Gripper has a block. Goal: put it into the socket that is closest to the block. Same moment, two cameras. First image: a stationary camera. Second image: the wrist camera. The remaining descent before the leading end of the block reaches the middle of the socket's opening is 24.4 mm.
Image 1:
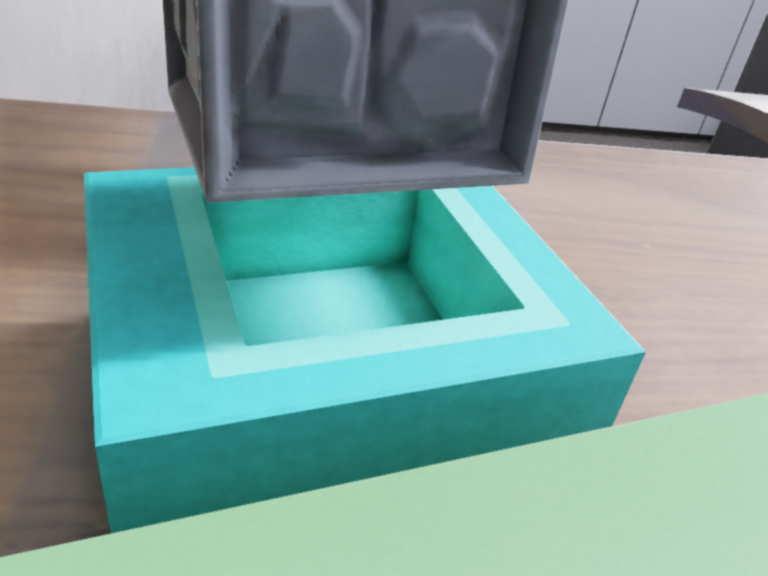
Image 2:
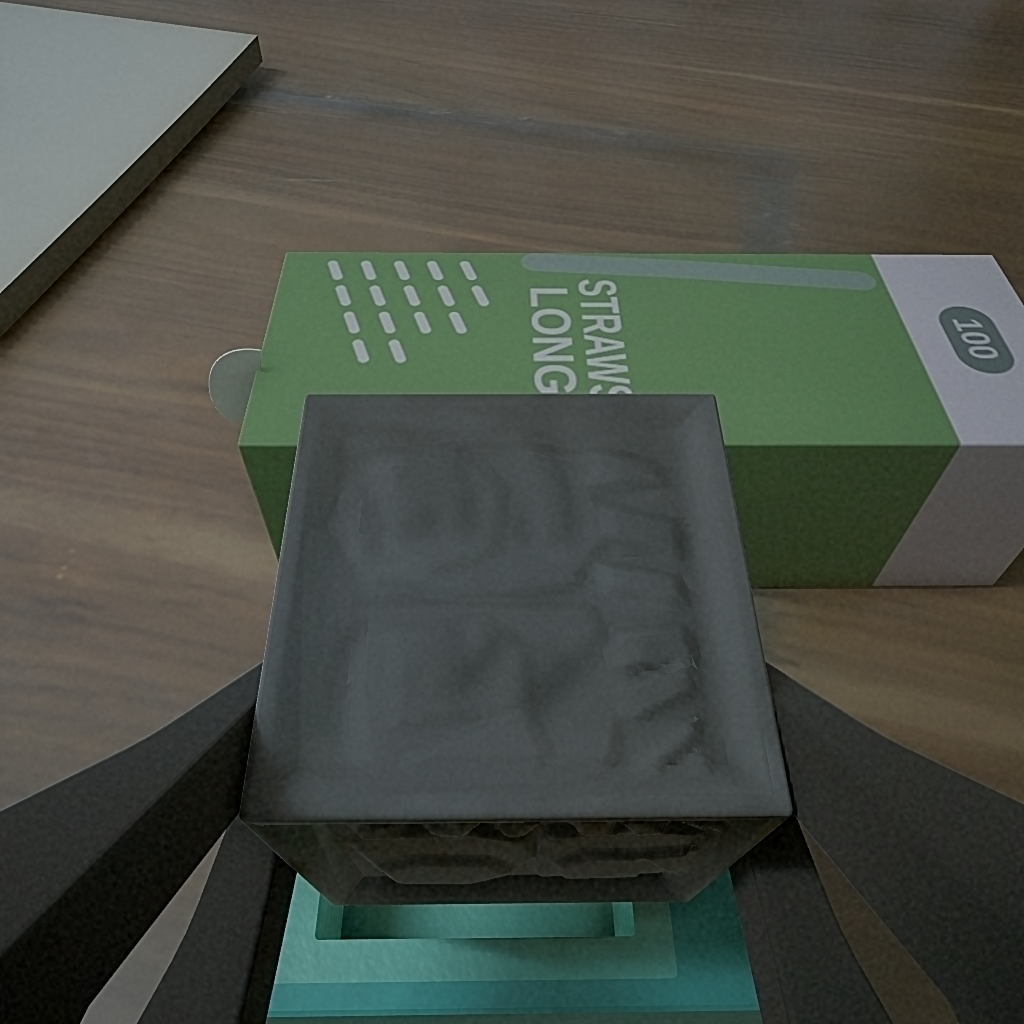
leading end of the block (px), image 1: [332, 135]
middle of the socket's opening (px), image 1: [350, 244]
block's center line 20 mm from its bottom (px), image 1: [339, 22]
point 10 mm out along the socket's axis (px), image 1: [355, 202]
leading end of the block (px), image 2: [509, 728]
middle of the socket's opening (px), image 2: [477, 780]
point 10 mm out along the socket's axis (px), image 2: [476, 759]
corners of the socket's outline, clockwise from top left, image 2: [348, 654], [608, 652], [635, 936], [314, 940]
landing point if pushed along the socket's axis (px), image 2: [507, 782]
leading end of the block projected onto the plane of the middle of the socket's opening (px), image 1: [323, 245]
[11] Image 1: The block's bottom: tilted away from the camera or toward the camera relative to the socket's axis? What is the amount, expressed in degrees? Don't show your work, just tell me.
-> toward, 5°
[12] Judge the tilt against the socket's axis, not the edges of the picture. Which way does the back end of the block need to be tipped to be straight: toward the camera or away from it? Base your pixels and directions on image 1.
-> The back end needs to be tipped toward the camera.
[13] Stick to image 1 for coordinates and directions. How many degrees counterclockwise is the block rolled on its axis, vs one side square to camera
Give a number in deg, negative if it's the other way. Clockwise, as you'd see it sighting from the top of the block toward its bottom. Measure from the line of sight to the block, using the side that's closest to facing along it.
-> 18
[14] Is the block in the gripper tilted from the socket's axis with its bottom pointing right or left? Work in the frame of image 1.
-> right
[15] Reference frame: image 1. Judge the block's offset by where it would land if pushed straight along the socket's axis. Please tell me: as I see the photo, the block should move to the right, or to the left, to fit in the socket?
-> To the right
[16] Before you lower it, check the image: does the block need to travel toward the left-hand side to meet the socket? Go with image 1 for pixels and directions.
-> No
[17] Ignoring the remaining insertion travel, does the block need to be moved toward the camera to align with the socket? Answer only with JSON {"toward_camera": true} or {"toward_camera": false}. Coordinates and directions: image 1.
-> {"toward_camera": false}
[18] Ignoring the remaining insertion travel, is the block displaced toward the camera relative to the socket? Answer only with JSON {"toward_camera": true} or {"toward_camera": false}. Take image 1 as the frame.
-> {"toward_camera": true}
